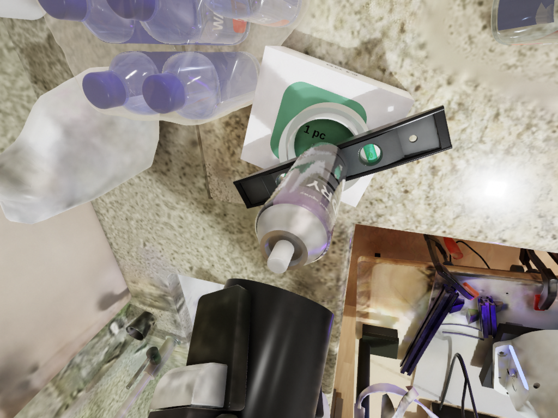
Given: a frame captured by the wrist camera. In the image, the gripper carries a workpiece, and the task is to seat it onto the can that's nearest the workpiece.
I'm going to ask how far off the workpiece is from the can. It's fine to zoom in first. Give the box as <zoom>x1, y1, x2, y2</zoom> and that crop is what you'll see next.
<zoom>220, 188, 450, 418</zoom>
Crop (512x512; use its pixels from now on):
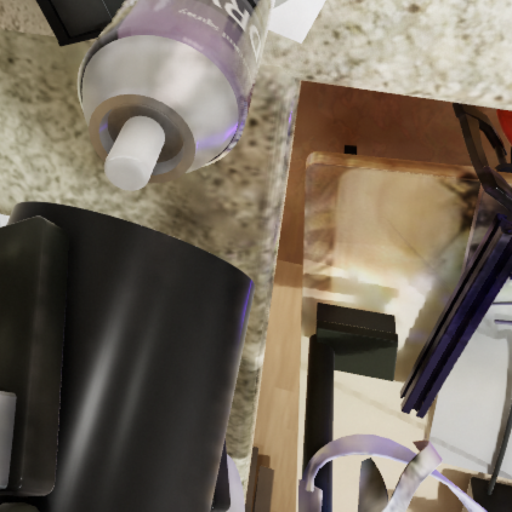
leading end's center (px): [131, 249]
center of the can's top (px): [124, 174]
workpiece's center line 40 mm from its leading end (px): [62, 473]
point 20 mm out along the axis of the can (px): [97, 234]
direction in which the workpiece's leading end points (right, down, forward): [0.30, -0.83, 0.46]
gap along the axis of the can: 25 mm
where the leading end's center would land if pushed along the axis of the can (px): [162, 168]

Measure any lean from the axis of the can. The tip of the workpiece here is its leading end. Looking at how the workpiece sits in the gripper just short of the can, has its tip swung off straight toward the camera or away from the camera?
Its tip has swung 28° toward the camera.

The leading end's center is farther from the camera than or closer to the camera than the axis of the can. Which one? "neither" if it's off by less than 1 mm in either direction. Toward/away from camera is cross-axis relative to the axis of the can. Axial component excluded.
closer

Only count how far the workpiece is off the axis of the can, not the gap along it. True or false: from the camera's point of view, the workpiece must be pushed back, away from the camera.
True
